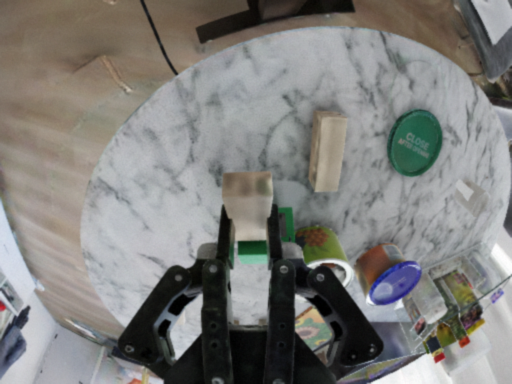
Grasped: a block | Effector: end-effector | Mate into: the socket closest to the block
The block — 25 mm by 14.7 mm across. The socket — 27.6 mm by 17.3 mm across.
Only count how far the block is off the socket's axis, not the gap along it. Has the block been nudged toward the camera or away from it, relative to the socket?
Toward it
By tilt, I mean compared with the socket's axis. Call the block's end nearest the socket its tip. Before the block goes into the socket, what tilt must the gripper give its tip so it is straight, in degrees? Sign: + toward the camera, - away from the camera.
-3°
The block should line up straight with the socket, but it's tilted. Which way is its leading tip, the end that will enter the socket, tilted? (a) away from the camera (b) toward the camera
b
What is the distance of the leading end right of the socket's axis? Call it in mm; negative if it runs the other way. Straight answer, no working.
-12
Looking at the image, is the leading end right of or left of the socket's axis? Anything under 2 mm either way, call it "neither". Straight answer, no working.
Left
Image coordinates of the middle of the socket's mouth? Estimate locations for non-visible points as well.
x=265, y=225
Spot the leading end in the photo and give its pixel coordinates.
x=250, y=232
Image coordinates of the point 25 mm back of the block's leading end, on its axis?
x=249, y=220
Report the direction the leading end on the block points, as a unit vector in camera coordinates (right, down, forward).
[0.00, 0.48, 0.88]
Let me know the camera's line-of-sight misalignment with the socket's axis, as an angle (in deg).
18
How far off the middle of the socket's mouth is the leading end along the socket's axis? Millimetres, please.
Unclear from this far: probably 0 to 12 mm. A closer look would settle it.
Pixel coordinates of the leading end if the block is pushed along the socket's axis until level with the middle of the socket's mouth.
x=250, y=232
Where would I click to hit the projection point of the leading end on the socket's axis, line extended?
x=265, y=224
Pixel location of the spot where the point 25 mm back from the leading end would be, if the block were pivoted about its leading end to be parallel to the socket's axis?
x=249, y=222
